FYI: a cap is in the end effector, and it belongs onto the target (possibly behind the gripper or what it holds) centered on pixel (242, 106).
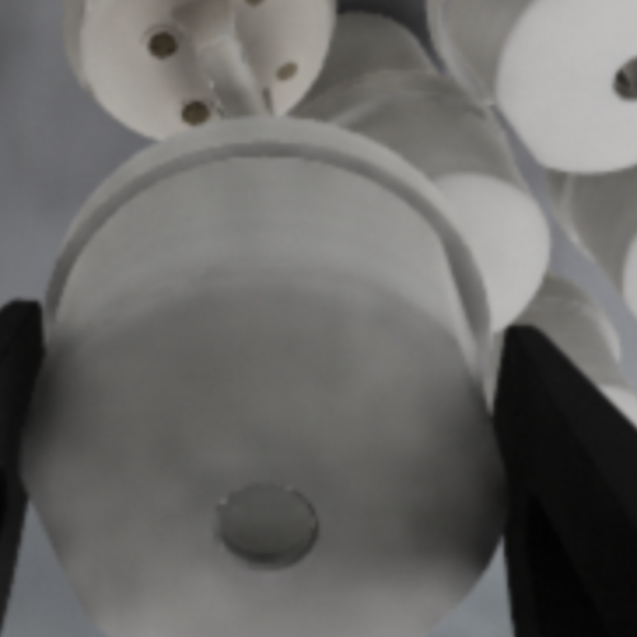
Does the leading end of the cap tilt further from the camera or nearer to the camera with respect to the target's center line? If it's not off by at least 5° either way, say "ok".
Further
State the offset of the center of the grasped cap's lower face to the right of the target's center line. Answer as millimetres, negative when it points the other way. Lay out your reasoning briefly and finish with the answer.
Leading end at [266, 314], target at [242, 106]
Gap along the axis ≈ 41.1 mm
Pushed straight on, it lands at [214, 110]
Its miss has a component of 28.3 px to the left
Scale that way ≈ 6.56 px/mm
Offset = 28.3 / 6.56 = 4.3 mm
=> -4.3
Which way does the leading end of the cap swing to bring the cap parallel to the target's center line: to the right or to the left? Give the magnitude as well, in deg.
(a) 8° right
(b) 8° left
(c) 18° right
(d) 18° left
b
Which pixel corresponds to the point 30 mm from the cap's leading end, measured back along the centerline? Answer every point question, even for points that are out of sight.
[265, 517]
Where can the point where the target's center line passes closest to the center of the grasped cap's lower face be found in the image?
[303, 309]
